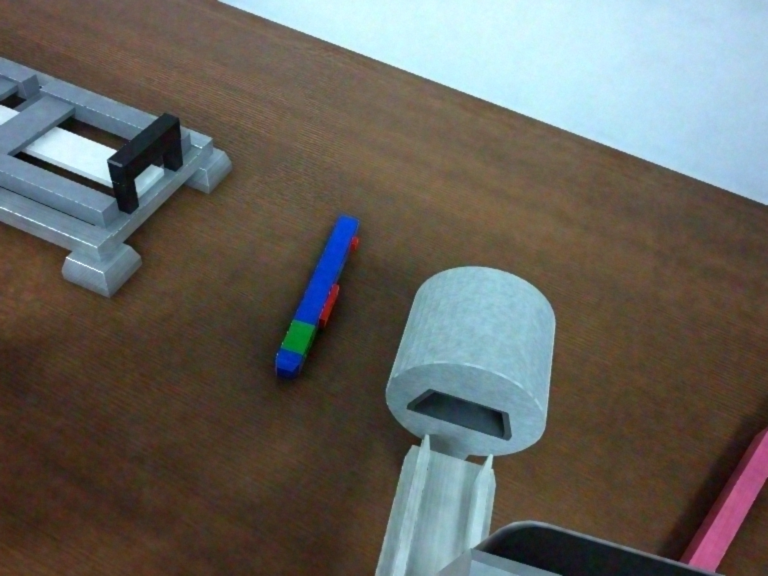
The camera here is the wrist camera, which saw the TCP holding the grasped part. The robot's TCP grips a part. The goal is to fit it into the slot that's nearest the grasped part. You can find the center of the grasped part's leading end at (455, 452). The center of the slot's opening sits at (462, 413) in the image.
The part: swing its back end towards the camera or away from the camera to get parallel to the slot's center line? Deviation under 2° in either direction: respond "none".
none
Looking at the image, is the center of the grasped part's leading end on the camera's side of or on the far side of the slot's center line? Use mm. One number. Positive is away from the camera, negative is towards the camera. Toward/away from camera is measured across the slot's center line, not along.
-3.8
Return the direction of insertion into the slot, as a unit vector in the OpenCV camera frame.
[0.26, -0.70, 0.66]
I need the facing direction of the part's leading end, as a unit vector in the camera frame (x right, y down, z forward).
[0.25, -0.71, 0.66]
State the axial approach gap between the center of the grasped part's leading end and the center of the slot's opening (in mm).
17.4
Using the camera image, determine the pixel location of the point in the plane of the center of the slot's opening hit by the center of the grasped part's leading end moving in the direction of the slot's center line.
(464, 407)
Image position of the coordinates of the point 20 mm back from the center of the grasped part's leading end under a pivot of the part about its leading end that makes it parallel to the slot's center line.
(443, 511)
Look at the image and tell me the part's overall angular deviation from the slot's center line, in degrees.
1.0
